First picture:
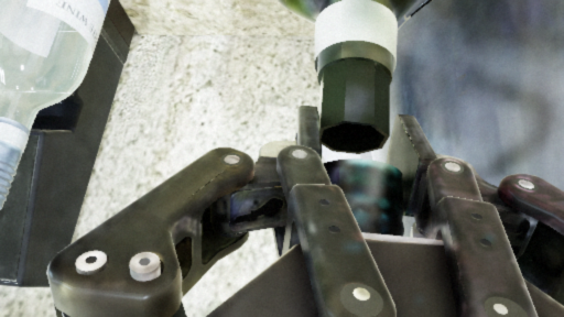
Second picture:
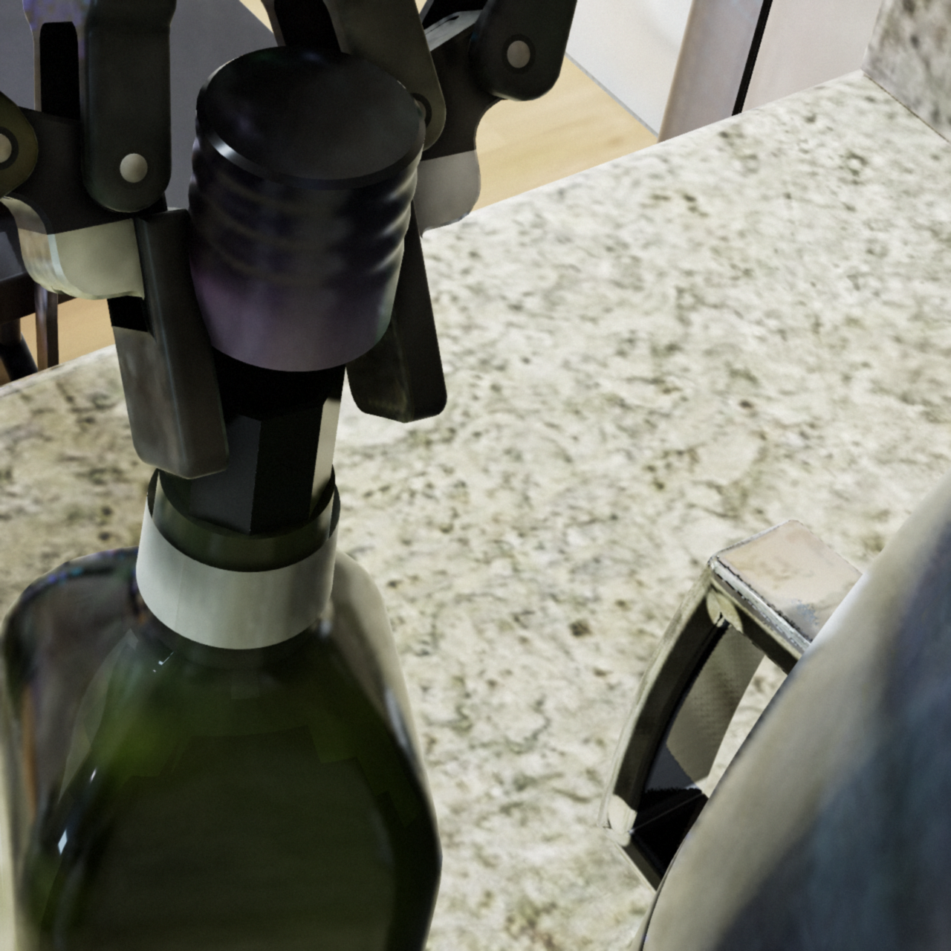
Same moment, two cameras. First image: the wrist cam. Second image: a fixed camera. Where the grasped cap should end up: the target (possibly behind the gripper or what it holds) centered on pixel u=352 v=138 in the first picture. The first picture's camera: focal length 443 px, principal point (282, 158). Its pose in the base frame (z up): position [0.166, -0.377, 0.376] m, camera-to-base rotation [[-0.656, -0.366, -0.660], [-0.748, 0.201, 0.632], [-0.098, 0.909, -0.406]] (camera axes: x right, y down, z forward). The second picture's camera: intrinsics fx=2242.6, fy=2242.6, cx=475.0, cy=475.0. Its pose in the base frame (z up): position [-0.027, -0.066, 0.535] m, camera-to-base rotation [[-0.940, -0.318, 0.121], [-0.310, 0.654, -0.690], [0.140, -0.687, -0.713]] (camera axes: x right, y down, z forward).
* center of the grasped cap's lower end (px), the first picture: (356, 176)
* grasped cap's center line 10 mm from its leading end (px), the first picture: (355, 204)
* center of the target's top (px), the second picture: (259, 359)
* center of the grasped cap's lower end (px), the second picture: (285, 297)
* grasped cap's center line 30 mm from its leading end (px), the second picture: (308, 133)
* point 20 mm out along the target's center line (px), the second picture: (269, 257)
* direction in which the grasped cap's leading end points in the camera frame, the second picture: [-0.16, 0.68, 0.71]
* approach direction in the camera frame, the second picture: [-0.14, 0.69, 0.71]
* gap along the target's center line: 0.0134 m
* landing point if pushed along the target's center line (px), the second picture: (278, 364)
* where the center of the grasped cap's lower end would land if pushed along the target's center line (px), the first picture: (357, 141)
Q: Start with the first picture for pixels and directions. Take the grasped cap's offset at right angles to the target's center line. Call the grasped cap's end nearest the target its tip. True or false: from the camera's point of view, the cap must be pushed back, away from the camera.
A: False
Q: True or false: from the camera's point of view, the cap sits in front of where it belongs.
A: False
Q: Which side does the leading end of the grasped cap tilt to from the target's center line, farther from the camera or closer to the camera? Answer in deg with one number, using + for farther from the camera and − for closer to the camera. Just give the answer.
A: -1
